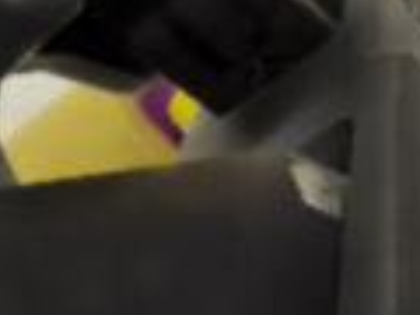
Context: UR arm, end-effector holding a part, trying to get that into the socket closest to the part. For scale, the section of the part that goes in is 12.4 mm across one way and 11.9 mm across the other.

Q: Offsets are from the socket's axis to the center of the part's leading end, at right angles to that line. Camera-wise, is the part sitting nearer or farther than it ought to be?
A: nearer
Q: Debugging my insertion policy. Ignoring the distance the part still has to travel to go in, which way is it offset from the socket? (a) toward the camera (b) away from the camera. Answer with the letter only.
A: a
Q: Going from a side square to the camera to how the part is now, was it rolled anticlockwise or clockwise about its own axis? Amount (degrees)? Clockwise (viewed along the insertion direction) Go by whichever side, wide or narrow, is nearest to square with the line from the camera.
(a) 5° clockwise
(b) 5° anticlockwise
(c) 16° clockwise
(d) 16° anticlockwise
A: d
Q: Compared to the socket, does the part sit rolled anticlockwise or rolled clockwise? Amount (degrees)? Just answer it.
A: 8° clockwise
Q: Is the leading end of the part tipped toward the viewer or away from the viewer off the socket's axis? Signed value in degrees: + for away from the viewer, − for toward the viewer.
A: +12
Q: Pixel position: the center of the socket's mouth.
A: [175, 116]
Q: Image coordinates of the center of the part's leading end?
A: [194, 120]
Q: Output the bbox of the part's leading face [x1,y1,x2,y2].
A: [158, 77, 227, 164]
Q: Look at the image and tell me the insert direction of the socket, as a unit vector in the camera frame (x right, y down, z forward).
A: [-0.77, 0.56, 0.31]
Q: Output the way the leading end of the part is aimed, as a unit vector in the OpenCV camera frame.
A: [-0.75, 0.44, 0.50]
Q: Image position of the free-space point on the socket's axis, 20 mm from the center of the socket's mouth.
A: [265, 47]
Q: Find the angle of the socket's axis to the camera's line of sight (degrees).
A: 64
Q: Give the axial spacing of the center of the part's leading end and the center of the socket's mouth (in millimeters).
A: 4.9
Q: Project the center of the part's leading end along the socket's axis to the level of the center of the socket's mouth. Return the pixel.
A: [172, 136]
